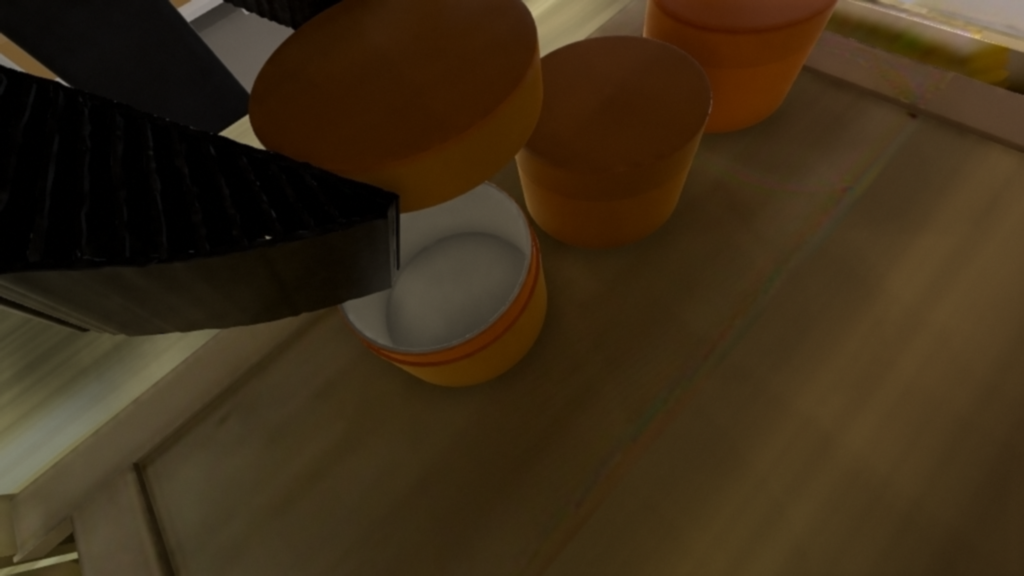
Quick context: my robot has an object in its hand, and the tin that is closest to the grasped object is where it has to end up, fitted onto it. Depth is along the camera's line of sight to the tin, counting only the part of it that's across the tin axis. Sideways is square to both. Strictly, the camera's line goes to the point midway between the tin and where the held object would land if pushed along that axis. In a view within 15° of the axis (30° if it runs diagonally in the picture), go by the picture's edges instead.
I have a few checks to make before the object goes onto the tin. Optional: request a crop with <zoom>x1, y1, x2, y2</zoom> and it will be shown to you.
<zoom>120, 0, 610, 490</zoom>
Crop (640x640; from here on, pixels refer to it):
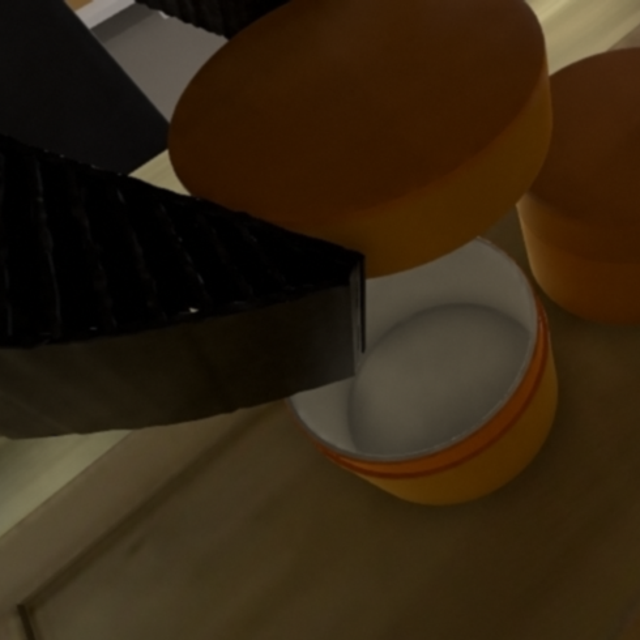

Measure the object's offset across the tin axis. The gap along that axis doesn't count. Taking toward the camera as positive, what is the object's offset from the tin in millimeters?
-13.7 mm

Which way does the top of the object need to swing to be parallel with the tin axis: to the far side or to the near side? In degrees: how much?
near side, 0.6°
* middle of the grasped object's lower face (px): [382, 144]
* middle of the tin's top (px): [405, 331]
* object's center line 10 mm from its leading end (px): [353, 80]
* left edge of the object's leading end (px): [223, 219]
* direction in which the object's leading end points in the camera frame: [0.15, 0.45, 0.88]
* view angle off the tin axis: 37.6°
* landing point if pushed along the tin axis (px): [432, 254]
